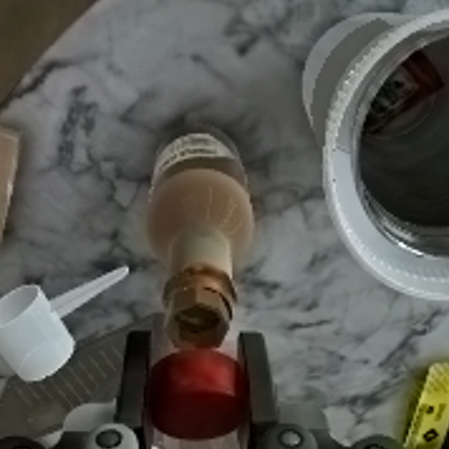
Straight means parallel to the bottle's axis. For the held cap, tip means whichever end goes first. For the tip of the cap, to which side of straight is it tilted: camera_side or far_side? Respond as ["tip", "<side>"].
["tip", "camera_side"]
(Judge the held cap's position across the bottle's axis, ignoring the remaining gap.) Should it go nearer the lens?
No
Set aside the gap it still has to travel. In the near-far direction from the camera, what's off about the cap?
It's too near the camera.
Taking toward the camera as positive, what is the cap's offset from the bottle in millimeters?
9.4 mm
